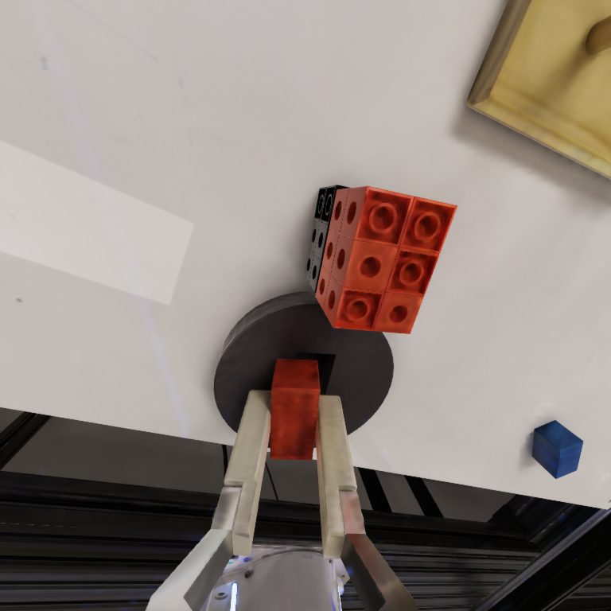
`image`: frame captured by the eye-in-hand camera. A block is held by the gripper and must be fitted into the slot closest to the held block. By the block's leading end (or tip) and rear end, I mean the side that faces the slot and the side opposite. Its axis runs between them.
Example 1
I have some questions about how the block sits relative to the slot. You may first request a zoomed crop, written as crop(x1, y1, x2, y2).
crop(230, 340, 350, 460)
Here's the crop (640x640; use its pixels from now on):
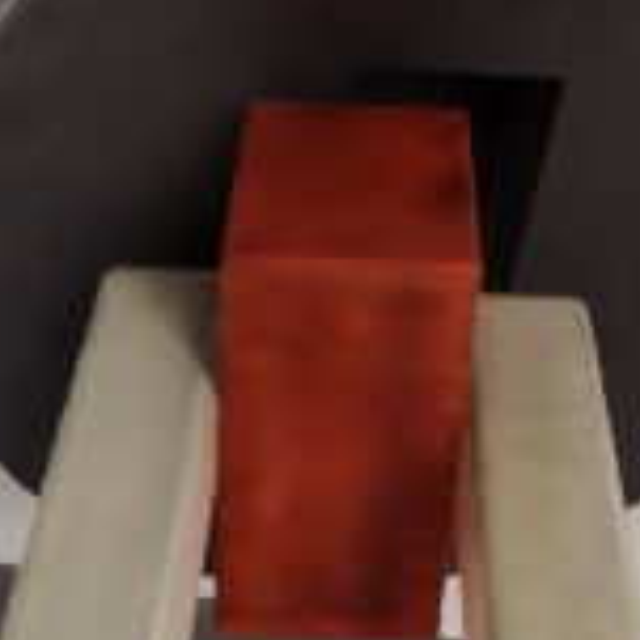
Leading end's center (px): x=345, y=286
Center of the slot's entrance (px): x=420, y=254
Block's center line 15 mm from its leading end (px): x=342, y=371
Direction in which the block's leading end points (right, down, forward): [-0.01, -0.38, 0.92]
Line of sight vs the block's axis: 42 deg
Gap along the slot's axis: 5.6 mm
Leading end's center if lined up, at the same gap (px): x=427, y=282
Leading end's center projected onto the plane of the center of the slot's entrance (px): x=340, y=258
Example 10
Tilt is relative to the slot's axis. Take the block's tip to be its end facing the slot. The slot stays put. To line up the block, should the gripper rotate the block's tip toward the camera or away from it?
Rotate the tip 2° toward the camera.
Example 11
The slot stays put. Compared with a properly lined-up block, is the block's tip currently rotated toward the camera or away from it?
The tip is rotated 2° away from the camera.
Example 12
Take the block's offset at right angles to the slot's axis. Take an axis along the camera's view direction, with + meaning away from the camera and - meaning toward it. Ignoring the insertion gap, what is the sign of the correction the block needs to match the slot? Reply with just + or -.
+
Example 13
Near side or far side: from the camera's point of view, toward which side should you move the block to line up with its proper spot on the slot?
Far side
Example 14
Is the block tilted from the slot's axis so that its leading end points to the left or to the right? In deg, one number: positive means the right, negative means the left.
9
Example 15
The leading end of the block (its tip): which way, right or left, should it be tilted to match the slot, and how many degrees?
Left, 9°
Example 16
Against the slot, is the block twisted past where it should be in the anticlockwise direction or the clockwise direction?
anticlockwise
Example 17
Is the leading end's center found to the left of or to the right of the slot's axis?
Left
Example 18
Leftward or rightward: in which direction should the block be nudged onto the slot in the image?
Rightward
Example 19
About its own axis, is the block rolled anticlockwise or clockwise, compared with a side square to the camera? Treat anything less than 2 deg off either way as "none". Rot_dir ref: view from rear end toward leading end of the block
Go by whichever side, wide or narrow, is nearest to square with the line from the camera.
none
